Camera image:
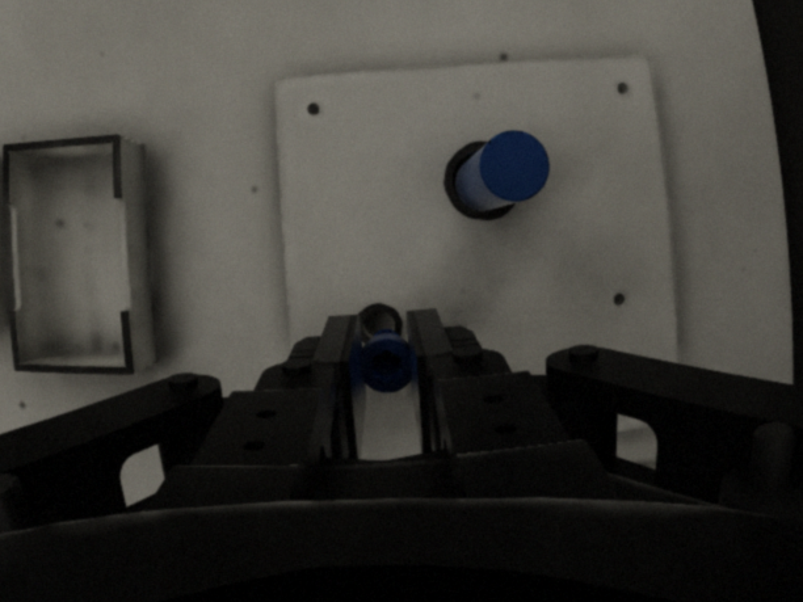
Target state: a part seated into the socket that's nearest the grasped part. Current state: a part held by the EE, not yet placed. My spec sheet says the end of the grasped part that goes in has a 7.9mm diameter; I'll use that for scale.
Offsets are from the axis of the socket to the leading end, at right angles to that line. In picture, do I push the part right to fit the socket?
No

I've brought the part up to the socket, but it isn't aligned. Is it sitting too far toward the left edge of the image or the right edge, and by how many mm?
The right edge, 2 mm

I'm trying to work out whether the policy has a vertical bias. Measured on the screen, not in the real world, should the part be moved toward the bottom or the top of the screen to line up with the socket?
Top

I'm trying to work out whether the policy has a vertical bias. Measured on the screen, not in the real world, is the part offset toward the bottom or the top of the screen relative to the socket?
Bottom
